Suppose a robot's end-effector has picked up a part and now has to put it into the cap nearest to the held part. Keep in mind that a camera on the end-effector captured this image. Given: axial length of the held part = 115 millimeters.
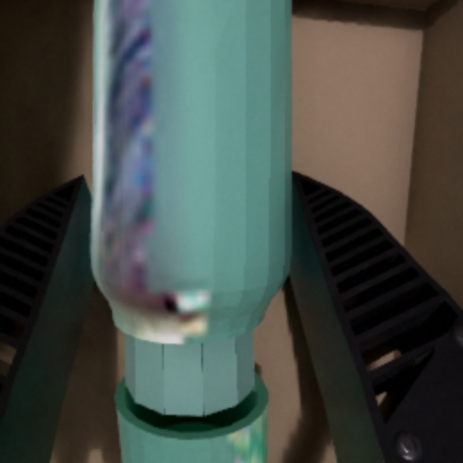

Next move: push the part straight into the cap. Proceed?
Yes. It's lined up and straight, so guide it straight in.
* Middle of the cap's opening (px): (191, 388)
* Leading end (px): (190, 376)
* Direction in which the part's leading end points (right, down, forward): [0.02, 1.00, -0.05]
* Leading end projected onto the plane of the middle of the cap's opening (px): (190, 388)
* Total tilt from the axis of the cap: 1°
